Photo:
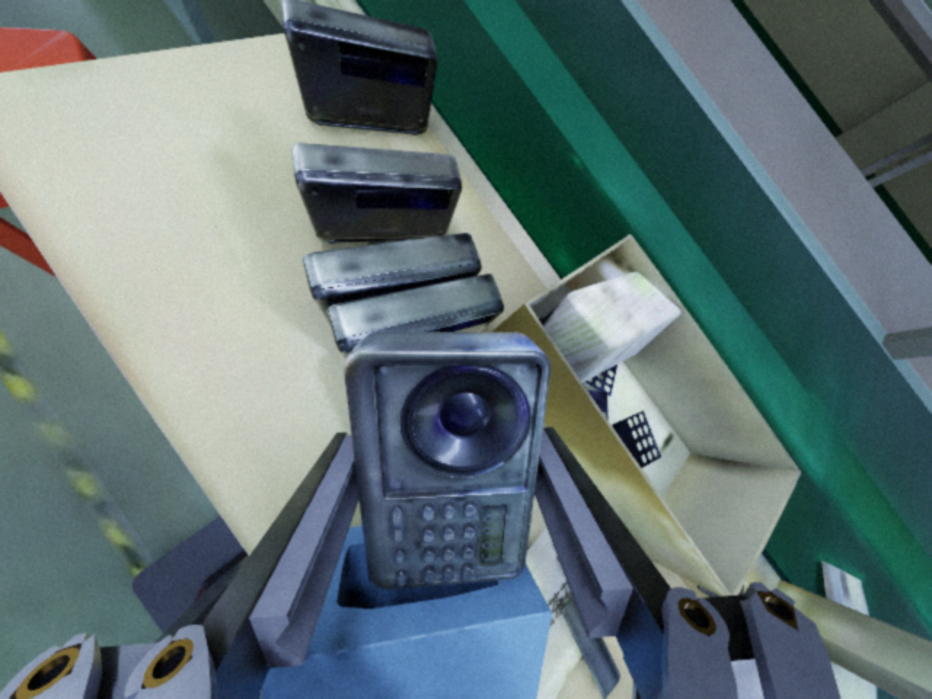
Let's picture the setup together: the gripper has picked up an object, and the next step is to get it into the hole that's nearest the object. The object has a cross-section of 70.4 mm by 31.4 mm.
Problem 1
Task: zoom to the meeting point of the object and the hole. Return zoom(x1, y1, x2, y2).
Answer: zoom(270, 309, 660, 699)
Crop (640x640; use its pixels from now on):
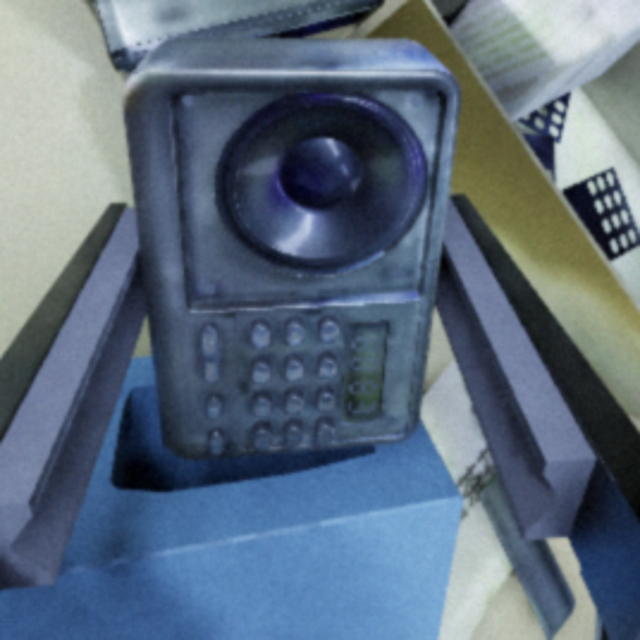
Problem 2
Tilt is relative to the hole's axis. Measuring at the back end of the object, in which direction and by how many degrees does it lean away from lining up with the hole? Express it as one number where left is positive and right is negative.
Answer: +6°
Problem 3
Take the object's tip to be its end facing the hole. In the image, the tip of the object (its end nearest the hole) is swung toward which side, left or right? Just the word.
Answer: right
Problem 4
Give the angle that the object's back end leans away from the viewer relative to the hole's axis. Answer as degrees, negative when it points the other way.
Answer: -12
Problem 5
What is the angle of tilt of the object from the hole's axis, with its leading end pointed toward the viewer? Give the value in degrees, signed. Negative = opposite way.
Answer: -12
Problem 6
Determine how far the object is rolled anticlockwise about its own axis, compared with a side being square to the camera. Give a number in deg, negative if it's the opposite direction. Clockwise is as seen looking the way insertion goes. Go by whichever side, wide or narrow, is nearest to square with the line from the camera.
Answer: +2
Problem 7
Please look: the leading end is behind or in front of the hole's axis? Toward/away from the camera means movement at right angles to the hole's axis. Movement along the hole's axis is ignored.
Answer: behind
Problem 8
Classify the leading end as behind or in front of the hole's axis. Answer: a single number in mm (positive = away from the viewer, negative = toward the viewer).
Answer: +1.4
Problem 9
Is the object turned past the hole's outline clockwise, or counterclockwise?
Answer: clockwise
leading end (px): (292, 405)
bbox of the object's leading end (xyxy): [180, 359, 401, 463]
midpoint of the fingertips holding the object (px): (292, 207)
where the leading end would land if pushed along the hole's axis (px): (289, 422)
